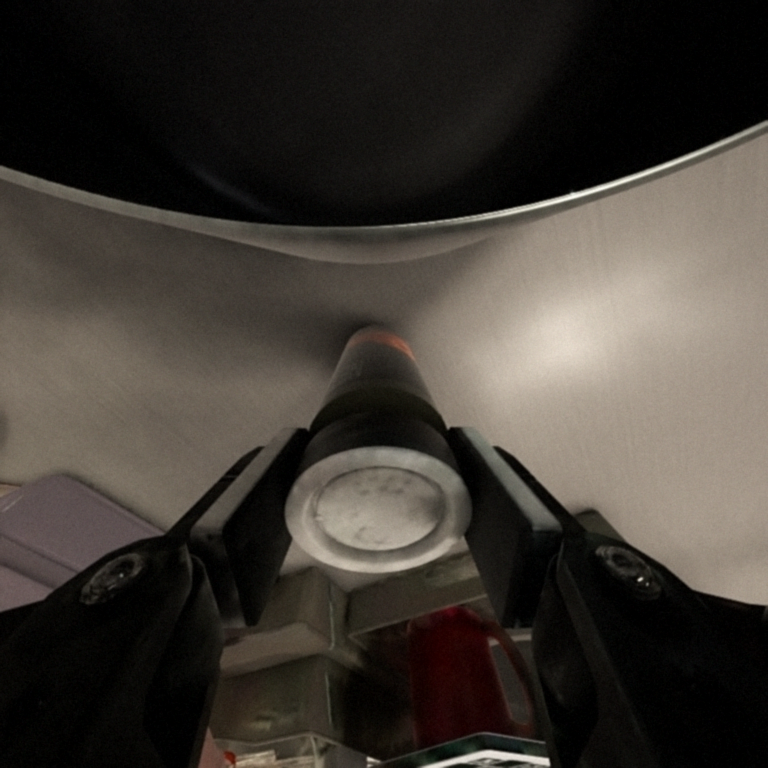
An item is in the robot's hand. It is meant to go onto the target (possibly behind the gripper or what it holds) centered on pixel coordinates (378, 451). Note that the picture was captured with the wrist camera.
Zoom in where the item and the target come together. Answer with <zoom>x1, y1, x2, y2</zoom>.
<zoom>210, 320, 500, 610</zoom>
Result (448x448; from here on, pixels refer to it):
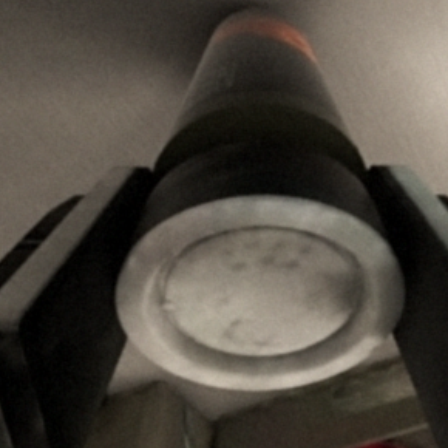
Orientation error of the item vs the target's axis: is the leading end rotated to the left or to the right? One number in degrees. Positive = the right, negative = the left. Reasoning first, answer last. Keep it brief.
Leading end at (260, 240)
10 mm back along its center line: (260, 293)
If it were straight, that would be at (260, 292)
The difference has a component of 0.9 px to the right
At about 6.77 px/mm, that's 0.9 / 6.77 = 0.1 mm
Its rear end leans asin(0.1 / 10) = 1° that way, so its leading end points to the left
So: -1
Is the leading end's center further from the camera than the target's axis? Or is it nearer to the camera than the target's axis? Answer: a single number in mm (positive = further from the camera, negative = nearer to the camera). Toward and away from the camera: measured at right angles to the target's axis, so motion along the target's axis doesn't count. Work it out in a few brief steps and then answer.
Leading end at (260, 240), target at (260, 202)
Gap along the axis ≈ 5.9 mm
Pushed straight on, it lands at (260, 216)
Its miss has a component of 13.6 px further from the camera
Scale that way ≈ 4.23 px/mm
Offset = 13.6 / 4.23 = 3.2 mm
So: 3.2
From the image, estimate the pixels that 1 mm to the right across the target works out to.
5.4
